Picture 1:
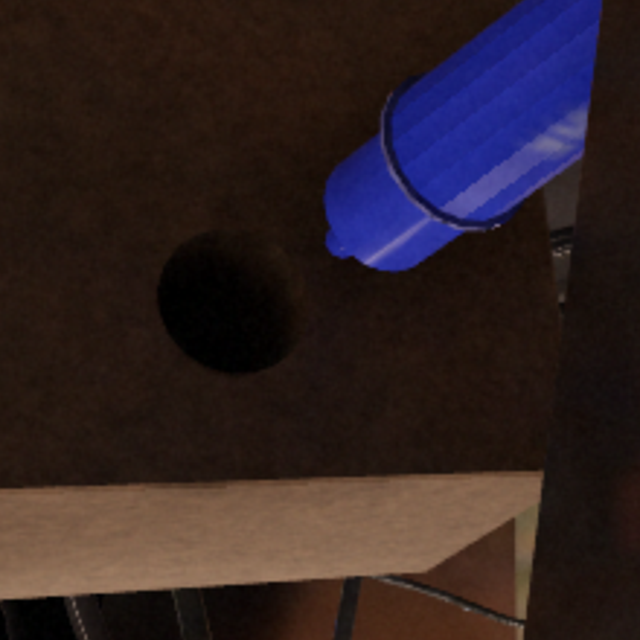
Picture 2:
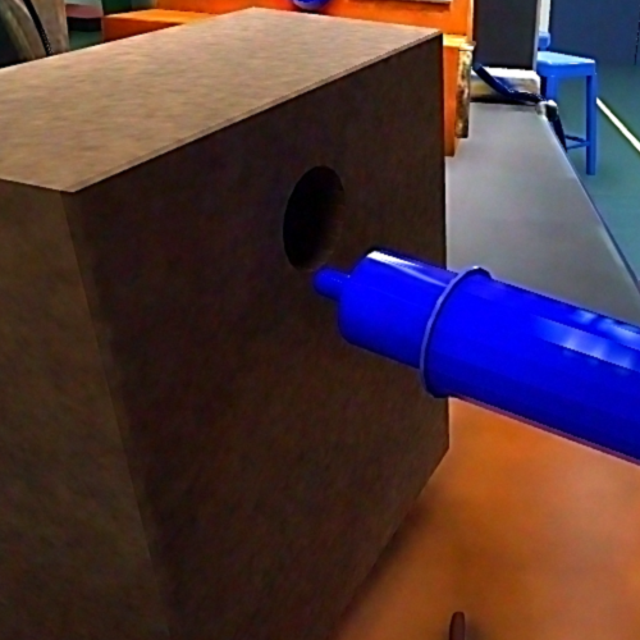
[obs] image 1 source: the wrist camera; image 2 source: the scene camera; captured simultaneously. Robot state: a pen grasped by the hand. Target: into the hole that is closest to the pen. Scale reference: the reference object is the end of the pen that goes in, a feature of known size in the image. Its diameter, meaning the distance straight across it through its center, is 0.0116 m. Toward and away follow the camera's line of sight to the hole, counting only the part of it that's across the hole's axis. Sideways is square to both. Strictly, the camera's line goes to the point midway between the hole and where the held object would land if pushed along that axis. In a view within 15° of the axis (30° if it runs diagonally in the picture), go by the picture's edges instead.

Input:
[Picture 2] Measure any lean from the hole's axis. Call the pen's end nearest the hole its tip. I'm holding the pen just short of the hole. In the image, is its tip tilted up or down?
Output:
Up
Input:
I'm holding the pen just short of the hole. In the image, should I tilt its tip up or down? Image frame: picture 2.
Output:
Down
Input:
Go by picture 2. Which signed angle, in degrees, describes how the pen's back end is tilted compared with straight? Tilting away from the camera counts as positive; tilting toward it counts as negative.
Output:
-6°
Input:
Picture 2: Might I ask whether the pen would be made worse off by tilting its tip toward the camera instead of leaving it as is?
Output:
No
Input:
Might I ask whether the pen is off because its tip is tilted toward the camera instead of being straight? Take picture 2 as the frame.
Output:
No
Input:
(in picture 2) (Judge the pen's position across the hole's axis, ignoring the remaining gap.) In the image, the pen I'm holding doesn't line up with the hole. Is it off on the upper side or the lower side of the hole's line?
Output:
lower
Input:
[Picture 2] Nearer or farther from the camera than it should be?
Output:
nearer
